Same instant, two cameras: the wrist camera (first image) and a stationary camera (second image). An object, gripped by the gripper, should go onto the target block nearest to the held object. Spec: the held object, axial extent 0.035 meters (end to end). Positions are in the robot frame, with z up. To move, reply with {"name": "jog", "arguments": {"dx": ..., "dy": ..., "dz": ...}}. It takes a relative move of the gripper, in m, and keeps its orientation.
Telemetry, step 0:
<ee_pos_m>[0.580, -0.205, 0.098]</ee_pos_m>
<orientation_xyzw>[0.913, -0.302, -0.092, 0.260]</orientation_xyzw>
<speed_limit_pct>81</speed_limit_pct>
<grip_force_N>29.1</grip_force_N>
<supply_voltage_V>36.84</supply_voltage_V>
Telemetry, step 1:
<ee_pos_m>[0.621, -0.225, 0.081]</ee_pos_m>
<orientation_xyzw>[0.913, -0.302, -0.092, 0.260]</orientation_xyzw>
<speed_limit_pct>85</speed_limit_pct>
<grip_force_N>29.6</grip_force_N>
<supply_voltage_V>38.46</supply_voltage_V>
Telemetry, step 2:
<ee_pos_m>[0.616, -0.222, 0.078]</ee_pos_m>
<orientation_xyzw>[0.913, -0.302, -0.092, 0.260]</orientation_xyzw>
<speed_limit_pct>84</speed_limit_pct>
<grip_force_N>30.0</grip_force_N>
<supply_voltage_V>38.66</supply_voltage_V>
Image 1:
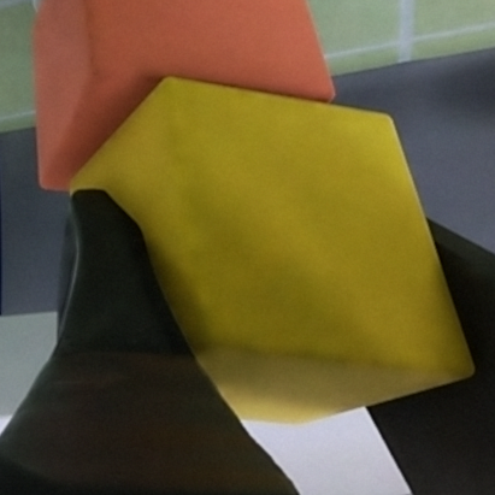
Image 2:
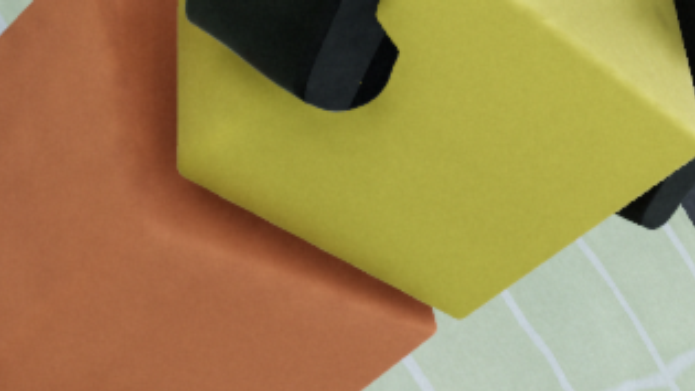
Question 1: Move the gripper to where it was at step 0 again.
{"name": "jog", "arguments": {"dx": -0.036, "dy": 0.017, "dz": 0.020}}
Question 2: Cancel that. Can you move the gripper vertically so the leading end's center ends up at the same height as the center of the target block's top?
{"name": "jog", "arguments": {"dx": 0.000, "dy": 0.000, "dz": -0.001}}
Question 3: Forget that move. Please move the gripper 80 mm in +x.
{"name": "jog", "arguments": {"dx": 0.080, "dy": 0.000, "dz": 0.000}}
